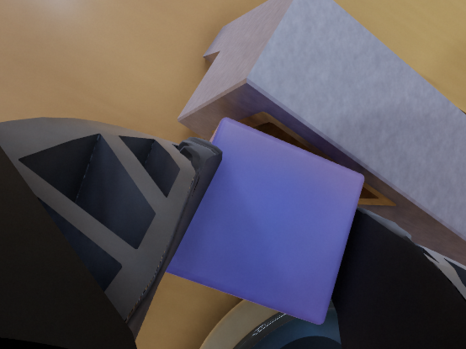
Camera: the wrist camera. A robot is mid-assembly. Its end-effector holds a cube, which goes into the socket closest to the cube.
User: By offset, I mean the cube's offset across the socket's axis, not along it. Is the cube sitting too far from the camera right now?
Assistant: No
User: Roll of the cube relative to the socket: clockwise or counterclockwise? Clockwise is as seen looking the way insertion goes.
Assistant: Counterclockwise
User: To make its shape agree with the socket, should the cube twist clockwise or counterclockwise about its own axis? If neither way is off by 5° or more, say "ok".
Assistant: Clockwise
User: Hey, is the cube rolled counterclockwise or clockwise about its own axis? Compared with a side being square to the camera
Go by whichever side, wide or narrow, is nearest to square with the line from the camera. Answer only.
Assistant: Clockwise
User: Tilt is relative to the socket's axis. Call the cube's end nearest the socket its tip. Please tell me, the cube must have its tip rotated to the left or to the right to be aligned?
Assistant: To the right.
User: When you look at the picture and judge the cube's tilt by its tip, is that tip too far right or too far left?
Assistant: The tip is too far left.
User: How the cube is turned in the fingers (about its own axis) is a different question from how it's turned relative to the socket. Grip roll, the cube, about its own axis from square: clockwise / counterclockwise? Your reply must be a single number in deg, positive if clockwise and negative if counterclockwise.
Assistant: 1
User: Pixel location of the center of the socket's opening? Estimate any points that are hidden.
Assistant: [296, 165]
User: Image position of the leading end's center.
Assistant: [277, 160]
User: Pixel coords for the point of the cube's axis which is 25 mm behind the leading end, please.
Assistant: [237, 275]
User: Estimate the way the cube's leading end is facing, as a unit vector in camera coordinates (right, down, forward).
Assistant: [0.31, -0.89, 0.32]
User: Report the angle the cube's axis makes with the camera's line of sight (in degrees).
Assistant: 73°
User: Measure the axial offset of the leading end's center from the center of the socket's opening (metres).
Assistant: 0.0049 m
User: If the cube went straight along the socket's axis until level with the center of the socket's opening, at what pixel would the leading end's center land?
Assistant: [287, 141]
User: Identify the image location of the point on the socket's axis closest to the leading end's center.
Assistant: [287, 183]
